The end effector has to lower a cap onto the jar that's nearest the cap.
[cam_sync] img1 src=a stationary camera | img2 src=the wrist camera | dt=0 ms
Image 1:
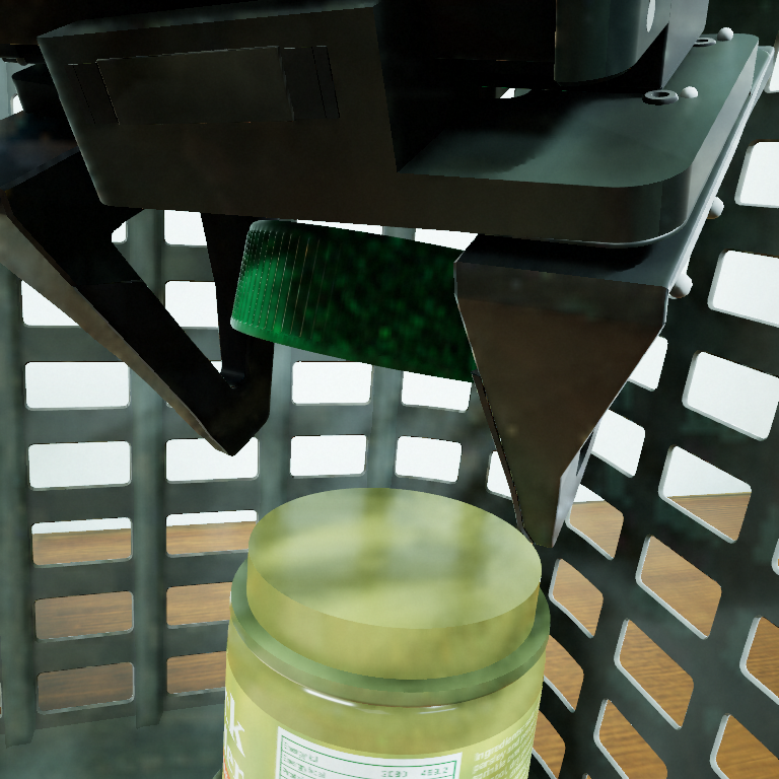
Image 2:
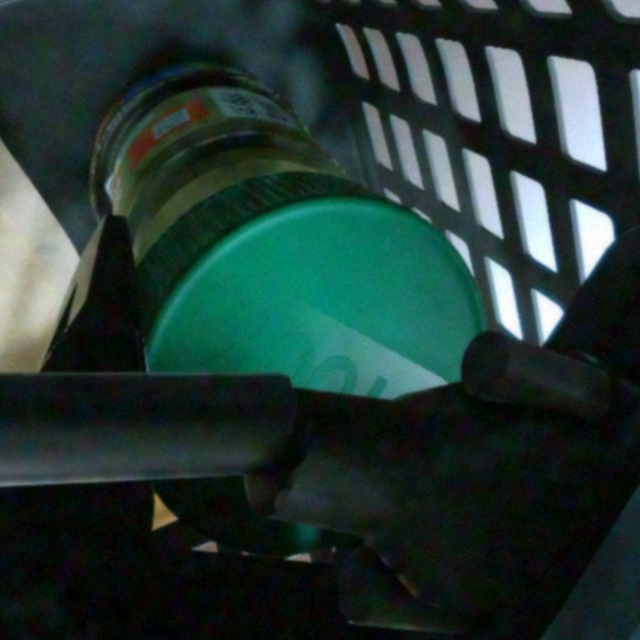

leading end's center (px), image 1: (401, 355)
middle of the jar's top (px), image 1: (395, 543)
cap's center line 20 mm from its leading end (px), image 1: (420, 254)
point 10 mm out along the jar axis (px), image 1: (399, 499)
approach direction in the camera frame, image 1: [-0.07, 0.96, 0.27]
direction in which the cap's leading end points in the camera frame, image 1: [-0.18, 0.98, 0.12]
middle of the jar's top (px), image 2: (258, 276)
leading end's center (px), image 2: (287, 342)
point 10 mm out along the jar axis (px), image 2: (266, 295)
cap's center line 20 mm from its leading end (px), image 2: (326, 385)
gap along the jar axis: 38.5 mm
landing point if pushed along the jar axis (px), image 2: (251, 259)
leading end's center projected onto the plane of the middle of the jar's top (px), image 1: (387, 533)
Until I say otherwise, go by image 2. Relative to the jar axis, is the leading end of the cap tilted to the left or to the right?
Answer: left
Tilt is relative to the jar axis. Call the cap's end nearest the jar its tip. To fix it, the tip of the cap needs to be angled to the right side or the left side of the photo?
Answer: It needs to be angled to the right side.
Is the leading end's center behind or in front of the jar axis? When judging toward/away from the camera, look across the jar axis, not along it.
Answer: in front
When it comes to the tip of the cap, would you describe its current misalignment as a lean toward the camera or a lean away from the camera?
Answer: Away
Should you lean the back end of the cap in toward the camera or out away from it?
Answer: away
